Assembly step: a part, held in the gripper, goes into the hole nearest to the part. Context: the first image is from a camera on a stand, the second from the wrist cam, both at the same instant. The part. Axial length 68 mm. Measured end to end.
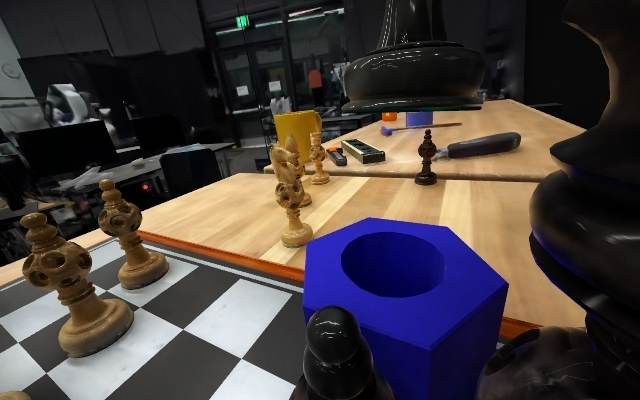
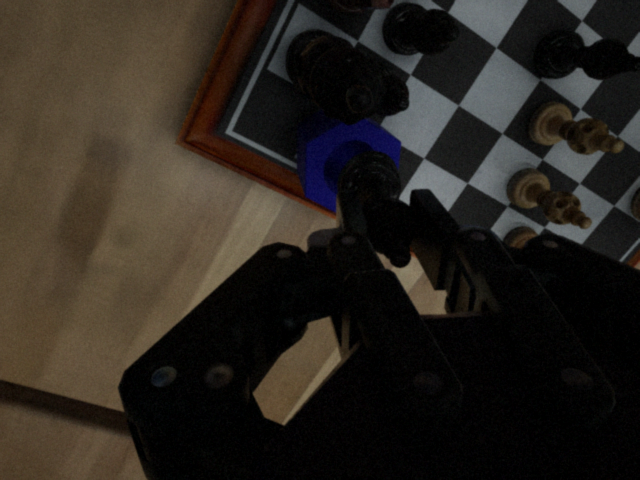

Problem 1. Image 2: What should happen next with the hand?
Tilt the part's back end 5 deg to the right and 2 deg toward the top of the picture, pivoting on its leading end. Shift the part 2 mm to the right and 8 mm toward the bottom of the picture. Then guide it straight in.
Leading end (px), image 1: (403, 112)
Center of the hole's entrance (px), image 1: (388, 258)
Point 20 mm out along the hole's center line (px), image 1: (387, 198)
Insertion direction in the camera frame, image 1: [0.12, 0.92, 0.37]
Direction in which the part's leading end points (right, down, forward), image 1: [0.02, 0.94, 0.33]
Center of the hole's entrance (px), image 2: (352, 170)
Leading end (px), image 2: (369, 182)
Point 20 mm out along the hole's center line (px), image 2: (360, 181)
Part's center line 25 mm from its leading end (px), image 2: (378, 204)
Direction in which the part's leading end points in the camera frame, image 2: [-0.05, -0.48, 0.88]
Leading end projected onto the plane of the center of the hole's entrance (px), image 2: (350, 156)
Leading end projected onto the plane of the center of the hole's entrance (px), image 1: (402, 273)
